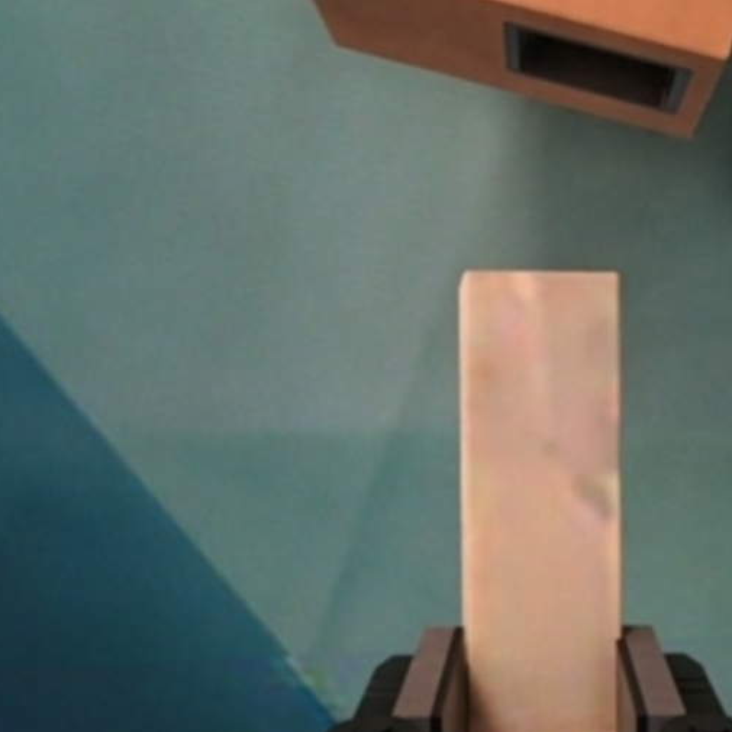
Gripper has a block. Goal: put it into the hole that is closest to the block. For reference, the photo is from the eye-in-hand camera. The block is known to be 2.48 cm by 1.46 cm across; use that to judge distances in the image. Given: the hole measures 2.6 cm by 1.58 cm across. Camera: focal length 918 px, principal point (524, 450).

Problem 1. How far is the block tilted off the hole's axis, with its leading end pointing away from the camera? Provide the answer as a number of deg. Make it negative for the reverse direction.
-1

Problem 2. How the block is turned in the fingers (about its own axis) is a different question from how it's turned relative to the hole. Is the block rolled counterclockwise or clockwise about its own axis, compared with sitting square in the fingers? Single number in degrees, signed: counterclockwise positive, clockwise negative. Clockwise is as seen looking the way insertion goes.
-8

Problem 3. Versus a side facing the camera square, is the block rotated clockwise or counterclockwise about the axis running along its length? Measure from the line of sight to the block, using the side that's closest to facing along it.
Clockwise

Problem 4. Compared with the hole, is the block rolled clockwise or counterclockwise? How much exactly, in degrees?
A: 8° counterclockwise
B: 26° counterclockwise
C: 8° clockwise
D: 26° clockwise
C

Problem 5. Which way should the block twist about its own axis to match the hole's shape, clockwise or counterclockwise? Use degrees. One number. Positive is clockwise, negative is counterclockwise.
-8

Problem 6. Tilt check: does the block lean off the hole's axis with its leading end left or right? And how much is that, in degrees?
Left, 16°

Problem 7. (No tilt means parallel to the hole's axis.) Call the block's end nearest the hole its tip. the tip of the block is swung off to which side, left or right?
left

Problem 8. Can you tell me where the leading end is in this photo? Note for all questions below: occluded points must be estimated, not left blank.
(536, 278)

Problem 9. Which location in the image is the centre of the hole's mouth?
(594, 70)

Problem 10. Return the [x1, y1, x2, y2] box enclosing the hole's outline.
[517, 28, 678, 109]

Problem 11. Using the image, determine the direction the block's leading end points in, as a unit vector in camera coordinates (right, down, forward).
[-0.01, -1.00, -0.02]

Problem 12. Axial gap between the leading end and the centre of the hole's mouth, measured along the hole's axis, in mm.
35.7 mm

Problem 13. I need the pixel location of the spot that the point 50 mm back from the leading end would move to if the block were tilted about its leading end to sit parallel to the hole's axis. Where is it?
(457, 572)

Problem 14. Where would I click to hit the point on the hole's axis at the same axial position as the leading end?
(538, 279)

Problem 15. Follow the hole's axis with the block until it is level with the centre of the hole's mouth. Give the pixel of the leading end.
(593, 69)
